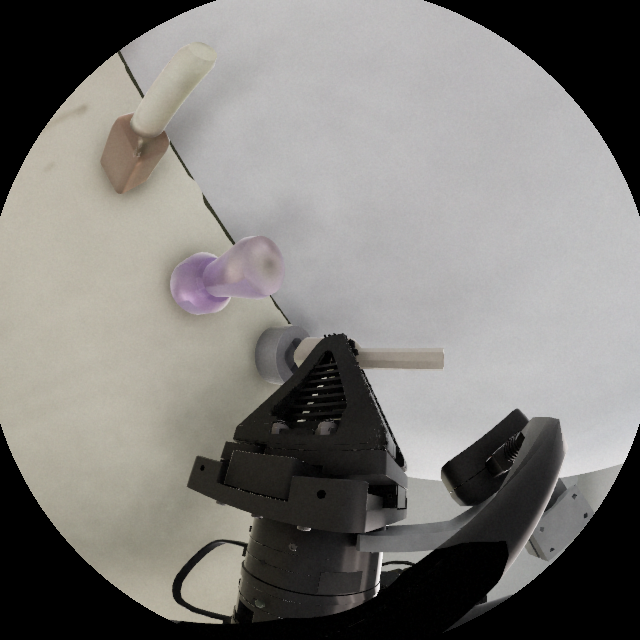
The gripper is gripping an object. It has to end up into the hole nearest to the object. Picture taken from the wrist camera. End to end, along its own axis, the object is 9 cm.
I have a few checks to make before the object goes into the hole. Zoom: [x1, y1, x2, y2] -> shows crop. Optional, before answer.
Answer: [220, 260, 430, 470]
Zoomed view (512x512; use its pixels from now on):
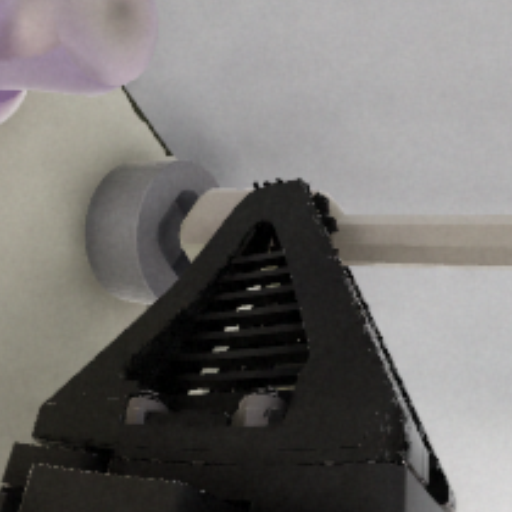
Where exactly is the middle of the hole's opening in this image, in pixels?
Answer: [187, 234]
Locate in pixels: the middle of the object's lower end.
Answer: [204, 234]
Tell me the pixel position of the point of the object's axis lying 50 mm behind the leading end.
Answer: [373, 241]
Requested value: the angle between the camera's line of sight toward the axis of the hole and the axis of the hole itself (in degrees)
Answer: 52°
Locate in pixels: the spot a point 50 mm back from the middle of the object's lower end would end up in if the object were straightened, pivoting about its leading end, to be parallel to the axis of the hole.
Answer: [374, 242]
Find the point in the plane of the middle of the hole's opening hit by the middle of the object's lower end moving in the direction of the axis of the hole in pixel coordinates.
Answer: [181, 233]
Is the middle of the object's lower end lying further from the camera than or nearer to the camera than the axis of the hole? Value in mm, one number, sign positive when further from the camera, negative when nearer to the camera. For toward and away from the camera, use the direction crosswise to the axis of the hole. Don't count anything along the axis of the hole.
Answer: -2.8
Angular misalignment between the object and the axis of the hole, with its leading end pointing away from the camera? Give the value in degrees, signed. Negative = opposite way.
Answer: 1
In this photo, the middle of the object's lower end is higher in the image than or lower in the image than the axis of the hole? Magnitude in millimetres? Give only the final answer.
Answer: Higher, 0.4 mm
